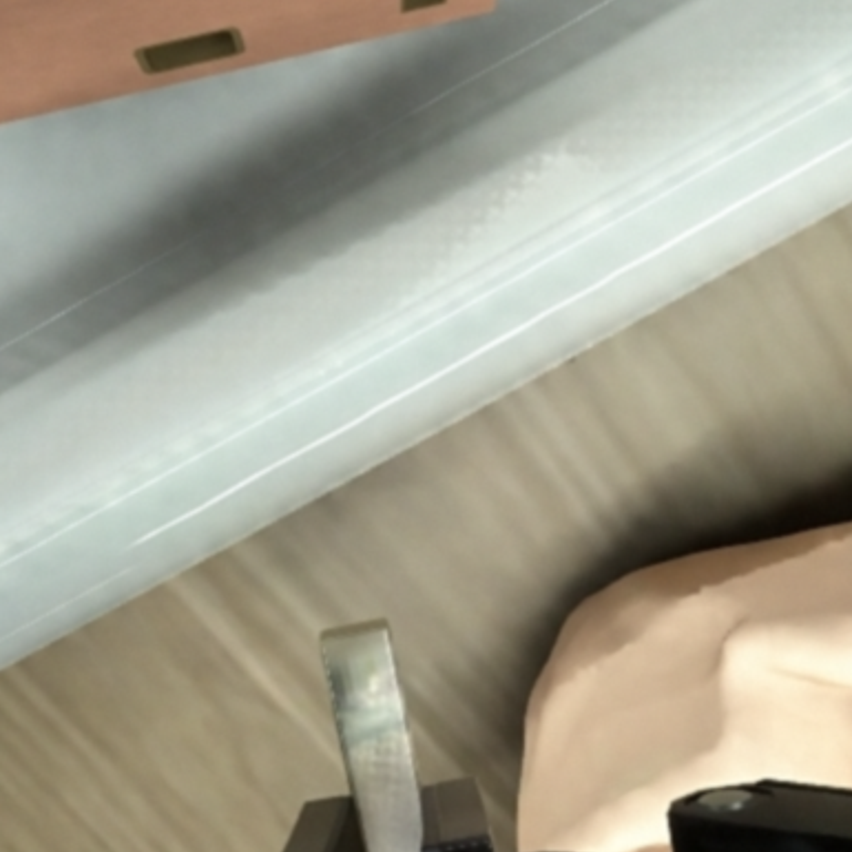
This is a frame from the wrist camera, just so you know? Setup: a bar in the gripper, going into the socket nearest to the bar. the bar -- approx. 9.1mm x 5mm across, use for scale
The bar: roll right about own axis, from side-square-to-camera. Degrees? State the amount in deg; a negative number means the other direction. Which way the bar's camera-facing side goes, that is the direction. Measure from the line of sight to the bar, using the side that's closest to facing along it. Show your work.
Across its leading end, its midline runs from x=318, y=634 to x=388, y=620
Square to the camera, that would run from x=318, y=634 to x=388, y=619
So it's rolled about 2° left
Answer: -2
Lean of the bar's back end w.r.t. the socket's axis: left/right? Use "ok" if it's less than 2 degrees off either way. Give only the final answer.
ok
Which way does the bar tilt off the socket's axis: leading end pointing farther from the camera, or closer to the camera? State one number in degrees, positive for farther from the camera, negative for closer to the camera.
-10
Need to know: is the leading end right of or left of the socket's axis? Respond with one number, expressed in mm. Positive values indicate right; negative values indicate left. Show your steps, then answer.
Leading end at x=353, y=627, socket at x=190, y=51
Gap along the axis ≈ 75.9 mm
Pushed straight in, it lands at x=219, y=51
Its miss has a component of 28.3 px right
Scale that way ≈ 7.85 px/mm
Offset = 28.3 / 7.85 = 3.6 mm
Answer: 3.6
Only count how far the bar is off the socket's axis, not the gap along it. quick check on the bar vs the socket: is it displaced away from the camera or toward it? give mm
away from the camera, 1.8 mm
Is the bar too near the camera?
No
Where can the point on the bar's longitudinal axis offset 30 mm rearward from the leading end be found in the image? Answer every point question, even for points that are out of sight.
x=398, y=846
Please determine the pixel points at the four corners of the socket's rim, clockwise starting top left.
x=140, y=50, x=230, y=29, x=237, y=52, x=152, y=72
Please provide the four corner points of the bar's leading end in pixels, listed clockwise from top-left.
x=318, y=629, x=387, y=615, x=389, y=625, x=317, y=639
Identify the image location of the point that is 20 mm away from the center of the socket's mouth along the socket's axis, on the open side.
x=225, y=203
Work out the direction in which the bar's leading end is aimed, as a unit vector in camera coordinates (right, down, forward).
[-0.19, -0.97, -0.15]
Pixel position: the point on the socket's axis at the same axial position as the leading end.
x=325, y=635
